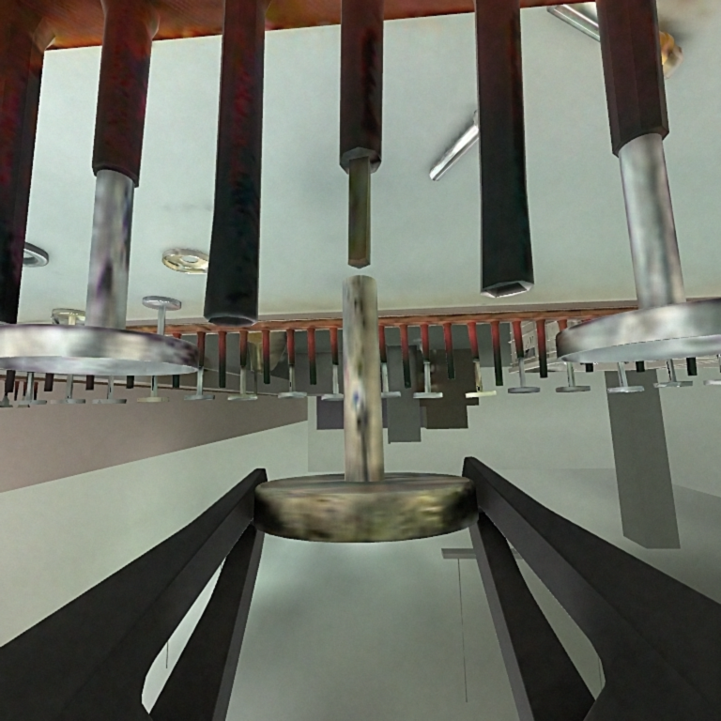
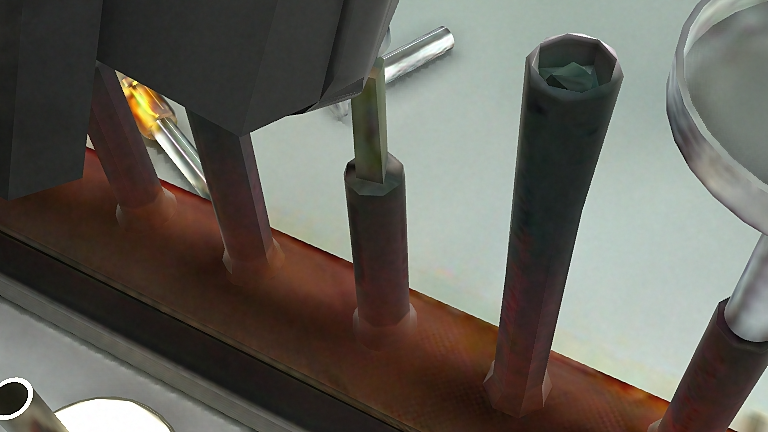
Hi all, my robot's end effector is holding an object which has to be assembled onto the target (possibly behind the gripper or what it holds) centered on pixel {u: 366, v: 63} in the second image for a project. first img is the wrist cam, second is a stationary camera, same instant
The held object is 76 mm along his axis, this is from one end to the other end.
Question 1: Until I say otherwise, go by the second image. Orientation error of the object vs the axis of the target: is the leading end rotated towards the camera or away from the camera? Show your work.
Leading end at [363, 40]
10 mm back along its center line: [356, 8]
If it were straight, that would be at [359, 4]
The difference has a component of 3.2 px towards the camera
At about 3.15 px/mm, that's 3.2 / 3.15 = 1.0 mm
Its back end leans asin(1.0 / 10) = 6° that way, so its leading end points away from the camera
=> away
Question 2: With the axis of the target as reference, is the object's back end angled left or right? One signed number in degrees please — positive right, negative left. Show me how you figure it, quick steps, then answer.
Leading end at [363, 40]
10 mm back along its center line: [356, 8]
If it were straight, that would be at [359, 4]
The difference has a component of 3.7 px left
At about 4.77 px/mm, that's 3.7 / 4.77 = 0.8 mm
Its back end leans asin(0.8 / 10) = 5° that way, so its leading end points right
=> -5
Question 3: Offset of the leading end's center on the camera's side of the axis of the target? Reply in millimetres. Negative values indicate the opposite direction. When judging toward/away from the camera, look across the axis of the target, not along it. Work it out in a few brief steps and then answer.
The second image: leading end at [363, 40], target at [366, 63]
The first image: leading end at [359, 283], target at [359, 264]
Let g be the gap along the axis, d the offset away from the second image's camera, and s the offset to the right in the second image
s ≈ -0.2 mm
In the second image it looks 5.0 mm out along the axis: 0.72 g + 0.69 d = 5.0
In the first image it looks -0.2 mm across the axis (right is positive): 0.59 d - 0.8 s = -0.2
Solving: g = 7.5 mm, d = -0.6 mm
=> 0.6
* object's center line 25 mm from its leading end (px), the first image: [361, 350]
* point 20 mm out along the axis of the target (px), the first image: [360, 318]
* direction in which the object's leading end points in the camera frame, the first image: [-0.03, -0.97, 0.25]
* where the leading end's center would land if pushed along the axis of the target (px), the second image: [365, 65]
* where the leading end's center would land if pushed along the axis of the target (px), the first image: [358, 263]
